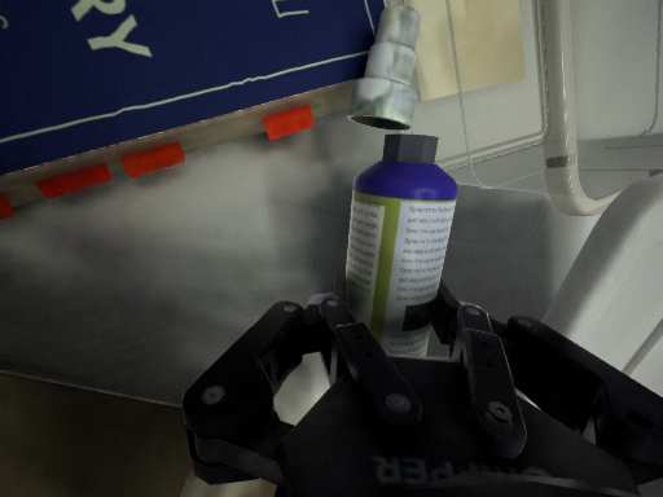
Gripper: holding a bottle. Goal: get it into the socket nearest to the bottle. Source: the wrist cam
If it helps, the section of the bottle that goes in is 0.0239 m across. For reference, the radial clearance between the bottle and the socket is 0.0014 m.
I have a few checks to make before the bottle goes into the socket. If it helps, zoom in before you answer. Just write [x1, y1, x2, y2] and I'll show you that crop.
[300, 60, 520, 280]
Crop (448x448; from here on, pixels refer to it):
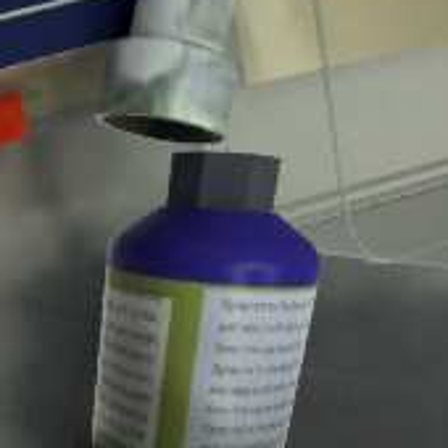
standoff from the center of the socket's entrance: 0.004 m
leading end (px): (224, 157)
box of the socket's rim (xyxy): [102, 114, 215, 142]
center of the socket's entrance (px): (158, 129)
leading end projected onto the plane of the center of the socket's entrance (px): (228, 140)

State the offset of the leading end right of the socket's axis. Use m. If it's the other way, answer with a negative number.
0.017

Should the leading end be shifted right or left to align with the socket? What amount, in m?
0.017 m left

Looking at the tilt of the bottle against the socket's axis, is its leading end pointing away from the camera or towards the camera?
towards

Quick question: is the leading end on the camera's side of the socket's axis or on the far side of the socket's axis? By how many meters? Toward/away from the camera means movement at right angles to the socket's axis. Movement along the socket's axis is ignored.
Hard to tell from this view: probably between 0.011 m to the camera's side and 0.004 m to the far side. A closer look or another angle would help.

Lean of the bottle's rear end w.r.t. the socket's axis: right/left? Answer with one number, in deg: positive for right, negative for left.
6

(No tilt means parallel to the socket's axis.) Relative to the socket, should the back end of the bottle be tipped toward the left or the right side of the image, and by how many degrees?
Toward the left side, 6 degrees
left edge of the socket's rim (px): (102, 119)
